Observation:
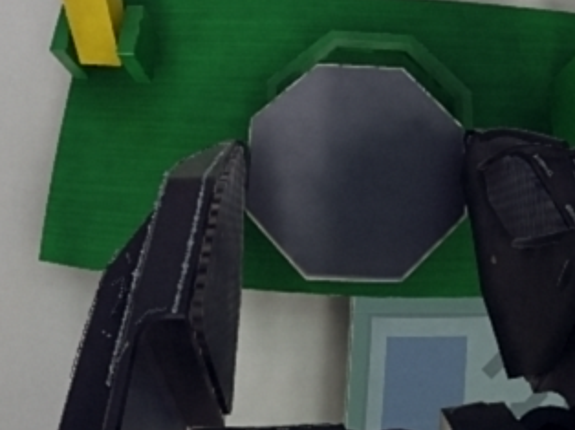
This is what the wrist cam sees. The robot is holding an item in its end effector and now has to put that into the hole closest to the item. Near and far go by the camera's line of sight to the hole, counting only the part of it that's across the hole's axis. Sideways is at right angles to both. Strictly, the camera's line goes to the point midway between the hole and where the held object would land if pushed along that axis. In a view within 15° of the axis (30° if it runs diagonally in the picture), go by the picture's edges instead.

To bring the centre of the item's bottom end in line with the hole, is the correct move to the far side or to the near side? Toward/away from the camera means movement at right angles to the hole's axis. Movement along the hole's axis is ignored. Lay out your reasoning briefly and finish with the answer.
Leading end at [353, 179], hole at [370, 127]
Gap along the axis ≈ 13.9 mm
Pushed straight in, it lands at [348, 191]
Its miss has a component of 68.0 px to the near side
Scale that way ≈ 3.91 px/mm
Offset = 68.0 / 3.91 = 17.4 mm
So: far side

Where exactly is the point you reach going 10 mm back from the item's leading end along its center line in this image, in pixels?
[357, 168]

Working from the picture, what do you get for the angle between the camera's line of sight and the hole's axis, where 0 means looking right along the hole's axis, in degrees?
19

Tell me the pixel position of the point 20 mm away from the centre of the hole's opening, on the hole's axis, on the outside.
[380, 98]

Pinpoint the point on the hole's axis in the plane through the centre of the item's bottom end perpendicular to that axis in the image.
[377, 108]
